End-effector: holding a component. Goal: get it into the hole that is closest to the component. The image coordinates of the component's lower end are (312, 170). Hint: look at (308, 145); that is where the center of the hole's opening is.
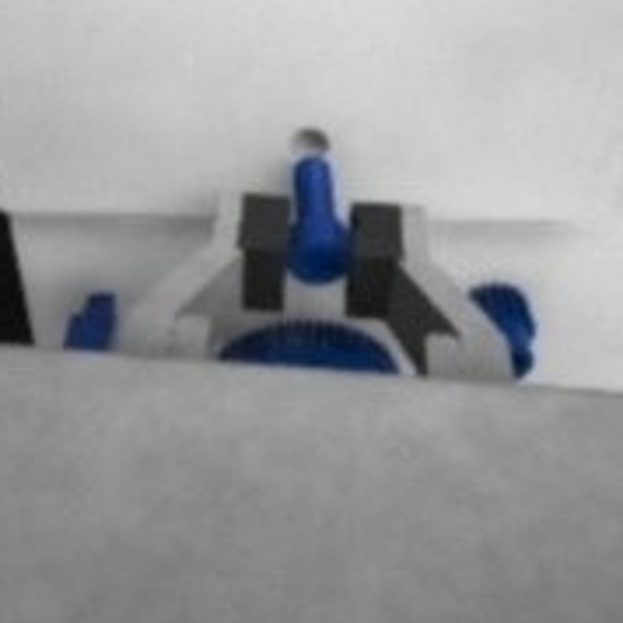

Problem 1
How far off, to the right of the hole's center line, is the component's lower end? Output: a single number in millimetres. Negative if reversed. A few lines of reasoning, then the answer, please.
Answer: Leading end at (312, 170), hole at (308, 145)
Gap along the axis ≈ 9.3 mm
Pushed straight in, it lands at (310, 146)
Its miss has a component of 1.6 px right
Scale that way ≈ 4.31 px/mm
Offset = 1.6 / 4.31 = 0.4 mm
Answer: 0.4

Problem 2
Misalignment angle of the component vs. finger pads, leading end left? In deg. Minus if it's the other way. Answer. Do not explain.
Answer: 5

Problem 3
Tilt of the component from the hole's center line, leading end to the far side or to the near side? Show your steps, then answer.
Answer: If it were straight, the component would be seen about 37° from end-on
It's seen about 42° from end-on
Its back end leans 42 - 37 = 5° to the far side, so its leading end points to the near side
Answer: Near side

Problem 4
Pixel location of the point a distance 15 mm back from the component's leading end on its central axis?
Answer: (315, 218)

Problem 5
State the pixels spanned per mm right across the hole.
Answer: 4.3

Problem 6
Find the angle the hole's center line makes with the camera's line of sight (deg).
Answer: 35

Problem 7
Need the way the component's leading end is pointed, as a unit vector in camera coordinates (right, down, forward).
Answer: [-0.02, -0.64, 0.77]
